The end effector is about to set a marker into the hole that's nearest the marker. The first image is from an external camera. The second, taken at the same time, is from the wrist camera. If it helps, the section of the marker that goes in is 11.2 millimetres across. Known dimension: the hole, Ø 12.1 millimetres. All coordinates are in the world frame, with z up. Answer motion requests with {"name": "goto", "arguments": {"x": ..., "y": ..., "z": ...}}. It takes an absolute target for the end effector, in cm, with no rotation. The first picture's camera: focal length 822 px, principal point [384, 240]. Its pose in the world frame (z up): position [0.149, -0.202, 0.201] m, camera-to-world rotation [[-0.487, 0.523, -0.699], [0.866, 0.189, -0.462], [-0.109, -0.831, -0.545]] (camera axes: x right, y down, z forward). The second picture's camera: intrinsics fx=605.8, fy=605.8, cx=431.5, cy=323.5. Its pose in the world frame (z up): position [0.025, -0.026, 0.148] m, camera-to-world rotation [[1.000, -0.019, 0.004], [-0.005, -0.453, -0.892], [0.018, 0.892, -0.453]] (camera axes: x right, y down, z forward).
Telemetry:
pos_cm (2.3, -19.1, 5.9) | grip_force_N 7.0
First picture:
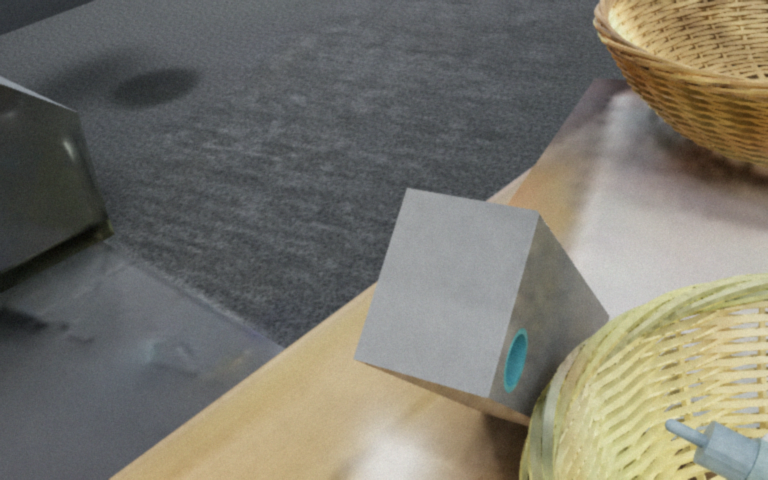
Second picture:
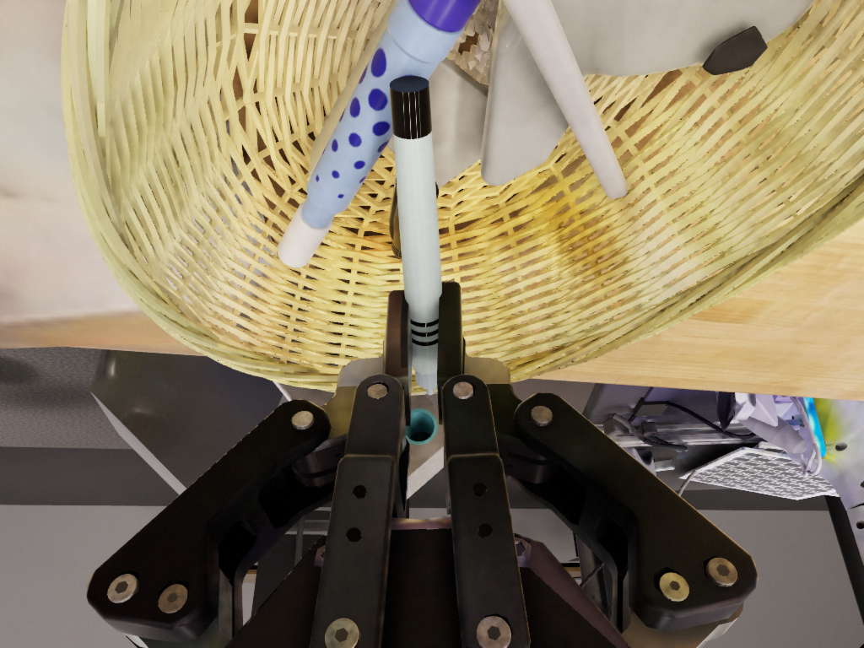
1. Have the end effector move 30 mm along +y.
{"name": "goto", "arguments": {"x": 2.3, "y": -16.1, "z": 5.9}}

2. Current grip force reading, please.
7.0 N
